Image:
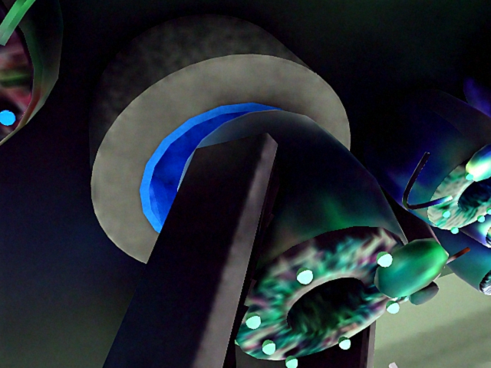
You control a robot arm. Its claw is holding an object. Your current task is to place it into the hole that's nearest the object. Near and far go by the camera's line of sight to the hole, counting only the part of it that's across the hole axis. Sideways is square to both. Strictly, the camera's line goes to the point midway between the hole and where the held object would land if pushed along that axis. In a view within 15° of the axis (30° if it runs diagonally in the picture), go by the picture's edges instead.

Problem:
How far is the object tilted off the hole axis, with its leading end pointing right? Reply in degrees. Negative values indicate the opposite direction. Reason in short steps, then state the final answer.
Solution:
Leading end at (256, 179)
50 mm back along its center line: (334, 319)
If it were straight, that would be at (337, 320)
The difference has a component of 2.7 px left
At about 4.71 px/mm, that's 2.7 / 4.71 = 0.6 mm
Its back end leans asin(0.6 / 50) = 1° that way, so its leading end points right
Answer: 1
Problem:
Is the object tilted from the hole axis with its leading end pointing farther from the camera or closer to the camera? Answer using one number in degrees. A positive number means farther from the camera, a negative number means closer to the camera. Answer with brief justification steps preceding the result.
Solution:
If it were straight, the object would be seen about 44° from end-on
It's seen about 43° from end-on
Its back end leans 44 - 43 = 1° closer to the camera, so its leading end points farther from the camera
Answer: 1
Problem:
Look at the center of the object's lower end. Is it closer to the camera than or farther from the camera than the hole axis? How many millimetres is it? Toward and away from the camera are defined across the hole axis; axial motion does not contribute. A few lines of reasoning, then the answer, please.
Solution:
Leading end at (256, 179), hole at (233, 185)
Gap along the axis ≈ 4.7 mm
Pushed straight in, it lands at (251, 170)
Its miss has a component of 5.0 px closer to the camera
Scale that way ≈ 2.29 px/mm
Offset = 5.0 / 2.29 = 2.2 mm
Answer: 2.2 mm closer
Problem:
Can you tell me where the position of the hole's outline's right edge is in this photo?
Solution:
(306, 147)
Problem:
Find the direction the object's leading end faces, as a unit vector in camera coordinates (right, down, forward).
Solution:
[-0.30, -0.60, 0.74]
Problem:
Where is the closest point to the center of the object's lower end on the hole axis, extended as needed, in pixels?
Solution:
(237, 194)
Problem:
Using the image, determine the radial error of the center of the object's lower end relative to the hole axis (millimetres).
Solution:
7.8
